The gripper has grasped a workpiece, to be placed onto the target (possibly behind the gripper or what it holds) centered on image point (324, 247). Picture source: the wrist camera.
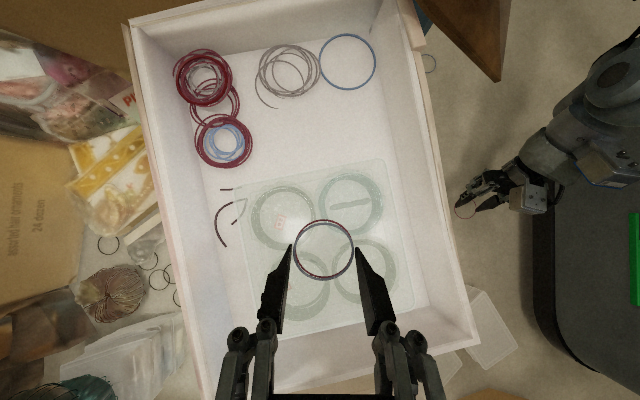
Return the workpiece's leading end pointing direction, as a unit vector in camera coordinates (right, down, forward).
[-0.05, -0.15, 0.99]

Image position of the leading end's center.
(323, 251)

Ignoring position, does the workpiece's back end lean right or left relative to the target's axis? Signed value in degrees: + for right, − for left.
1

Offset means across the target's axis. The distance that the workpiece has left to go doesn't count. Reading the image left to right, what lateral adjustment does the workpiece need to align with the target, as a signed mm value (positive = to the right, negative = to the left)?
+1.6 mm

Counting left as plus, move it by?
-1.6 mm

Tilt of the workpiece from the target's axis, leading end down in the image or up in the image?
up

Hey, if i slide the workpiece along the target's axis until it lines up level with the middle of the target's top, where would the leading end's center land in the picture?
(322, 247)

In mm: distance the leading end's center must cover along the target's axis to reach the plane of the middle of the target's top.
Can't tell exactly from nearly end-on: about 2 to 21 mm. A side view would settle it.

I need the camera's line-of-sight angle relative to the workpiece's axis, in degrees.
23°
